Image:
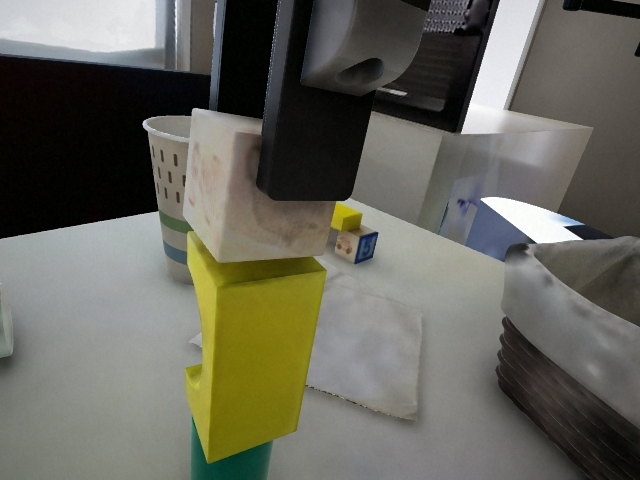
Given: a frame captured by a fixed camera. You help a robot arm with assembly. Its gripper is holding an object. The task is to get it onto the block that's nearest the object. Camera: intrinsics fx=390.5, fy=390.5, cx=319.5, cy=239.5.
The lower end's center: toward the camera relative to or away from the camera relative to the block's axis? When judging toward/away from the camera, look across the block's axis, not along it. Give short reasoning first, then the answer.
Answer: Lower end at [251, 235], block at [255, 250]
Gap along the axis ≈ 4.6 mm
Pushed straight on, it lands at [250, 251]
Its miss has a component of 1.5 px toward the camera
Scale that way ≈ 1.7 px/mm
Offset = 1.5 / 1.7 = 0.9 mm
Answer: Toward

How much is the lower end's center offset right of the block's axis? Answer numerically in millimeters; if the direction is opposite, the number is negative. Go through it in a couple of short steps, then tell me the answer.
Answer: Lower end at [251, 235], block at [255, 250]
Gap along the axis ≈ 4.6 mm
Pushed straight on, it lands at [250, 251]
Its miss has a component of 5.0 px left
Scale that way ≈ 3.77 px/mm
Offset = 5.0 / 3.77 = 1.3 mm
Answer: -1.3

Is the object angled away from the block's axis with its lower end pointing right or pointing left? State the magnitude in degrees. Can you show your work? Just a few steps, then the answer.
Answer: Lower end at [251, 235]
10 mm back along its center line: [257, 199]
If it were straight, that would be at [254, 200]
The difference has a component of 2.5 px right
At about 4.01 px/mm, that's 2.5 / 4.01 = 0.6 mm
Its top leans asin(0.6 / 10) = 3° that way, so its lower end points left
Answer: 3 degrees left

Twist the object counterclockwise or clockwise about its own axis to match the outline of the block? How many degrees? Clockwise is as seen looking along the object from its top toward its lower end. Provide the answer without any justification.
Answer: 3 degrees clockwise

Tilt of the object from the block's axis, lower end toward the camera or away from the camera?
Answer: Toward

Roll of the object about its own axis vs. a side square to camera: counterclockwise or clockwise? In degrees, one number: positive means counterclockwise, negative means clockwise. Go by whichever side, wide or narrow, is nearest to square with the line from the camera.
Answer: 27

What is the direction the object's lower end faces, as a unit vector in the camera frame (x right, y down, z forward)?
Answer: [-0.21, 0.91, 0.36]

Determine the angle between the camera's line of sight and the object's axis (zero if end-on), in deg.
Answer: 68

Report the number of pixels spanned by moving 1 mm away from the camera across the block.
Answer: 1.7

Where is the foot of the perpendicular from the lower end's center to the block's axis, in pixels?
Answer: [256, 234]
